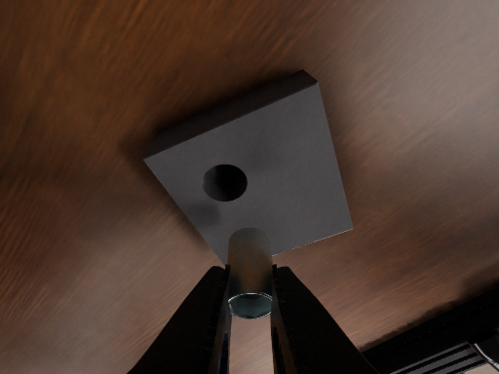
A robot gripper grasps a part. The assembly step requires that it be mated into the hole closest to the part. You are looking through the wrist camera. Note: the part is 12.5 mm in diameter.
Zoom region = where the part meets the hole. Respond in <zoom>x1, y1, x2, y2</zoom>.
<zoom>140, 134, 380, 374</zoom>
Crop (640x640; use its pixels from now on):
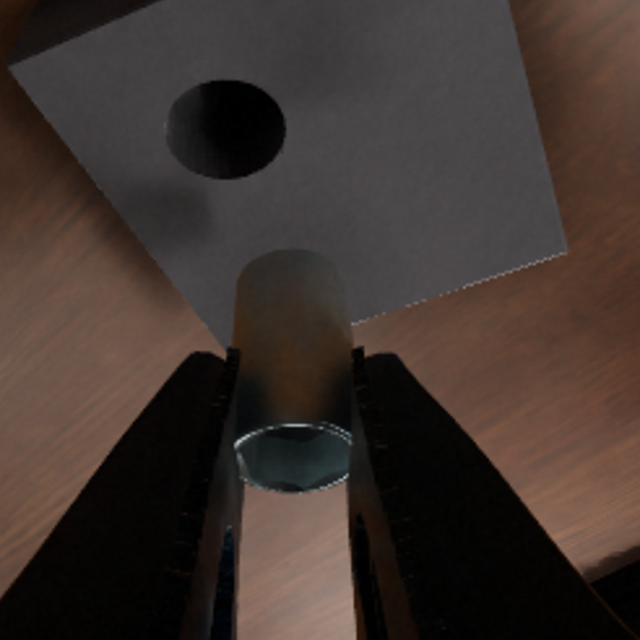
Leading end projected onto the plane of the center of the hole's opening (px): (281, 192)
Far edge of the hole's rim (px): (230, 179)
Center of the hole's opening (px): (225, 132)
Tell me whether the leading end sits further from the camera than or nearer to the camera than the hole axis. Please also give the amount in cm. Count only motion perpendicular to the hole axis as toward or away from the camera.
1.01 cm further
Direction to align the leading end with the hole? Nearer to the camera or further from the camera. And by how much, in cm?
1.01 cm nearer
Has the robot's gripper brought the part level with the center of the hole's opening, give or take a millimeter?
No
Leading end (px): (291, 284)
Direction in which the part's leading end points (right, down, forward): [-0.01, -0.59, 0.81]
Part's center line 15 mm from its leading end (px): (294, 405)
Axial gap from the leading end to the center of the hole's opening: 1.64 cm
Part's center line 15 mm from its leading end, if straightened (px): (305, 403)
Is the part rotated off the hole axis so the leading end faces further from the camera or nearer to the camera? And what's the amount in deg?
0.9° nearer
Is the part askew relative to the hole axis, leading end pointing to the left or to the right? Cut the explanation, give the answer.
Right
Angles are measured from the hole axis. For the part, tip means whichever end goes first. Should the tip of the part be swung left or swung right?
It should be swung left.
